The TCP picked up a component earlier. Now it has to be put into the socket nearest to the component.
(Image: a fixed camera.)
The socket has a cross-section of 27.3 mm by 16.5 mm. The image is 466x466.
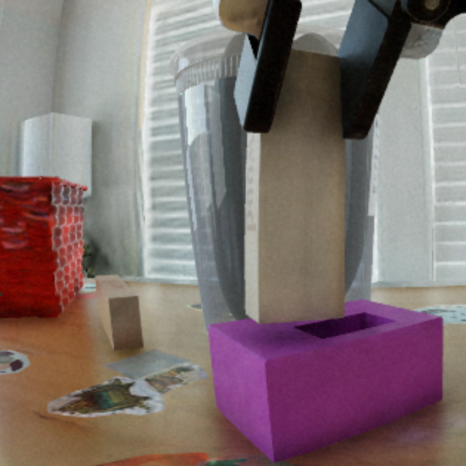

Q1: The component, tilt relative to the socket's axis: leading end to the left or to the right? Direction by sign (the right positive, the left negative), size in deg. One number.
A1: -2
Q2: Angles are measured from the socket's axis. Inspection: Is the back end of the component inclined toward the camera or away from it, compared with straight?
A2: The back end is inclined 3° away from the camera.
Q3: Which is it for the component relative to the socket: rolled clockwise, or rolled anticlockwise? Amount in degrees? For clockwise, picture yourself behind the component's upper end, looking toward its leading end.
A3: Clockwise, 9°
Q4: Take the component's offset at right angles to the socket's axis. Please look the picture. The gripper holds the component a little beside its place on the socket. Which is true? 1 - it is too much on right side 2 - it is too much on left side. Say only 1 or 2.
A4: 2
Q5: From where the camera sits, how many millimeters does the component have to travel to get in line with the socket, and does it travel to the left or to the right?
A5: 15 mm, to the right
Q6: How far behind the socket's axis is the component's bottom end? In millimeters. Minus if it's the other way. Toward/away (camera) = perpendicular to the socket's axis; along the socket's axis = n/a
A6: -6
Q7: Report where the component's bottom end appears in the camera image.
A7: (294, 316)
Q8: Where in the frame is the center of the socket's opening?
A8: (345, 324)
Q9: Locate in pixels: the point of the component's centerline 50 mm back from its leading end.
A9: (295, 142)
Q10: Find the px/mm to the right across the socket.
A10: 3.3
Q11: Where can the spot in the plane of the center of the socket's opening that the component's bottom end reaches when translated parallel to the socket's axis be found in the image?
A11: (295, 332)
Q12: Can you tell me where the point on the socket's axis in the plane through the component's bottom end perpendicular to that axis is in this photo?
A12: (344, 309)
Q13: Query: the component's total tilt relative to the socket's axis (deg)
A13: 4°
